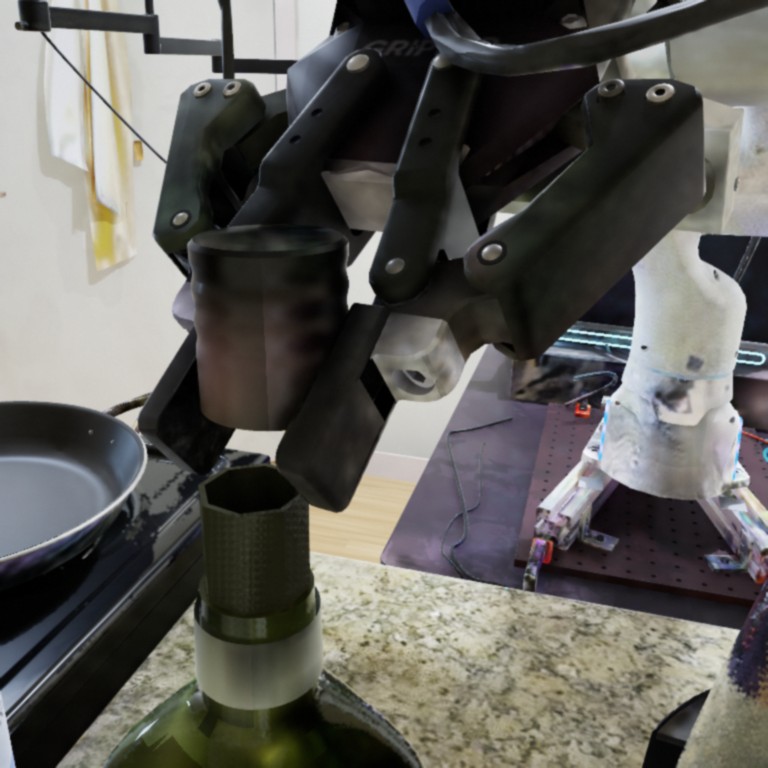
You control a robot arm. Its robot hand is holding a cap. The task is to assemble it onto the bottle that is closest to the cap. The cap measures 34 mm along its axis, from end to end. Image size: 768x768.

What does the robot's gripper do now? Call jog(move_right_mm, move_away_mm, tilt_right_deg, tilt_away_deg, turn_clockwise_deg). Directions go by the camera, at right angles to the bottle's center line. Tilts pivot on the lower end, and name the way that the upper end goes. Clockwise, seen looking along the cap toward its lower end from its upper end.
jog(-5.7, 9.7, 1, -1, 0)
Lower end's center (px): (276, 401)
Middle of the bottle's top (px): (253, 488)
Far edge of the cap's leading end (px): (274, 375)
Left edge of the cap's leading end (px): (200, 405)
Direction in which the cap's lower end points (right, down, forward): [0.00, 0.94, 0.35]
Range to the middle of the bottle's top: 19.1 cm
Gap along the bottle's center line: 25.5 mm
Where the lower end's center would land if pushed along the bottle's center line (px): (279, 508)
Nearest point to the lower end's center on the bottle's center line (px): (248, 385)
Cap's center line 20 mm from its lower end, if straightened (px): (273, 308)
